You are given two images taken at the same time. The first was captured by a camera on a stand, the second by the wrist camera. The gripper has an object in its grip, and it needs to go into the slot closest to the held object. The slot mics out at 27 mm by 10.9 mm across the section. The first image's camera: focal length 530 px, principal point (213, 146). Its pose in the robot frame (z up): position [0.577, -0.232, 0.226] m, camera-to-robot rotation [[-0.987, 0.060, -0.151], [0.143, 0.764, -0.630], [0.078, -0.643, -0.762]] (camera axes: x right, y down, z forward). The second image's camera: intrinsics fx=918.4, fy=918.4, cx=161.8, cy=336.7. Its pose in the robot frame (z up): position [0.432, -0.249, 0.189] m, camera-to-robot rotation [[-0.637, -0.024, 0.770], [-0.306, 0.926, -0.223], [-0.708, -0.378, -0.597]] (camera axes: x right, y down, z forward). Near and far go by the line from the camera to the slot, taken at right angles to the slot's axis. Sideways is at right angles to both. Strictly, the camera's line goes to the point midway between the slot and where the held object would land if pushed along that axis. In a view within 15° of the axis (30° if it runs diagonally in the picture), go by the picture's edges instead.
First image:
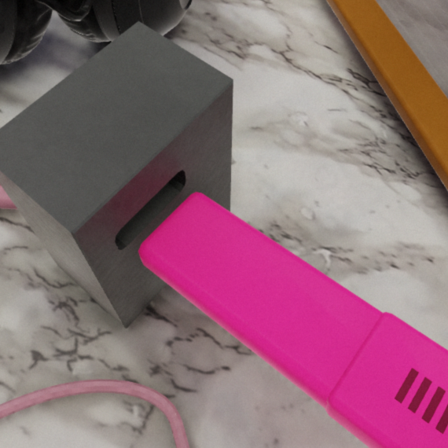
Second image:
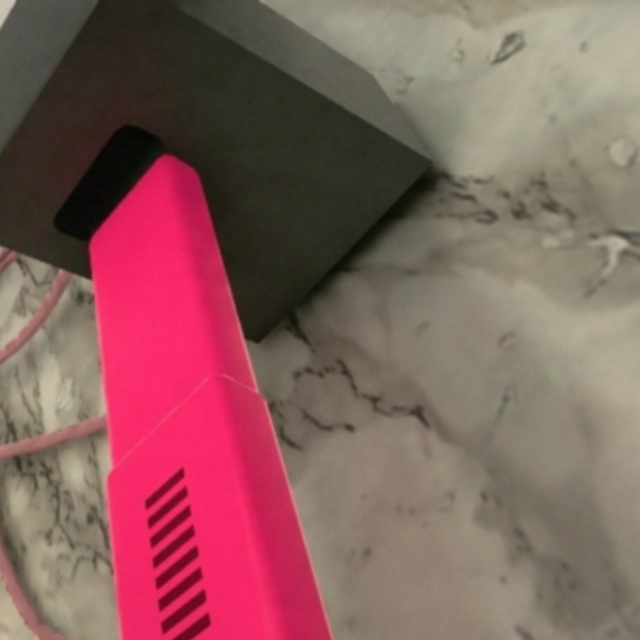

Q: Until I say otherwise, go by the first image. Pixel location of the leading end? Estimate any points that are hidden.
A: (167, 223)
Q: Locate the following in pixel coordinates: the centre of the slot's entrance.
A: (152, 209)
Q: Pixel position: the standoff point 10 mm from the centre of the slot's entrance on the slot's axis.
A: (179, 231)
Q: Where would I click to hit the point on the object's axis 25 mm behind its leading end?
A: (237, 274)
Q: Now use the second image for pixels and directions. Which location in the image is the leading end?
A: (141, 204)
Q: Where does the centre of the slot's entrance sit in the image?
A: (108, 186)
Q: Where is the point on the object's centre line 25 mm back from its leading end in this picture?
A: (156, 286)
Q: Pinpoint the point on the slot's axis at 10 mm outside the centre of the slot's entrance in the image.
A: (116, 218)
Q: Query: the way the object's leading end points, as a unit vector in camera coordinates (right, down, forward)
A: [-0.12, -0.66, 0.74]
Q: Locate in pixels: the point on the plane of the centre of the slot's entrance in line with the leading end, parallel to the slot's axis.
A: (138, 193)
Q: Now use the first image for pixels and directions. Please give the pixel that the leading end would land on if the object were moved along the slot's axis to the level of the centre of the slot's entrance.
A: (157, 216)
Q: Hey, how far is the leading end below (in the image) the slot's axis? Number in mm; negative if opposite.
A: 0.5
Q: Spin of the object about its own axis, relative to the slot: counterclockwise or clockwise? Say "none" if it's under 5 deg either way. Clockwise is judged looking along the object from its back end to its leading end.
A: none
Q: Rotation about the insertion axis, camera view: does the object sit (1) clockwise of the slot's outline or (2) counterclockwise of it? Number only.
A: 1
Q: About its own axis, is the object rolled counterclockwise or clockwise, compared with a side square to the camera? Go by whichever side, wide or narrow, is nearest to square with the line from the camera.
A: Clockwise
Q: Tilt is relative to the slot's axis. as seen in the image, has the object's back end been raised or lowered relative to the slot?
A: it's been raised.
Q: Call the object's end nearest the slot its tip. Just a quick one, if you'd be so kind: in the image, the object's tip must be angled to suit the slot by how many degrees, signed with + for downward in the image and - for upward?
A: -2.2°
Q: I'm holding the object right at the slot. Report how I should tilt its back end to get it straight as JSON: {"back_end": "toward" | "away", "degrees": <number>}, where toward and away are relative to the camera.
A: {"back_end": "away", "degrees": 5.7}
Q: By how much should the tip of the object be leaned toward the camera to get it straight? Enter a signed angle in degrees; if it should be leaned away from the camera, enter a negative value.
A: 5.7°
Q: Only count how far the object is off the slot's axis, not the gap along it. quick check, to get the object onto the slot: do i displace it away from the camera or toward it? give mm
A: toward the camera, 6.2 mm
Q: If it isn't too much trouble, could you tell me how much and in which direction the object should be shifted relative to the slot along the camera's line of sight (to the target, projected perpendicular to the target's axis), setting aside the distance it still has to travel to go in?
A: 6.2 mm toward the camera
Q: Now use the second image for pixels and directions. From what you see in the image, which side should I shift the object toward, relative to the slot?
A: The left
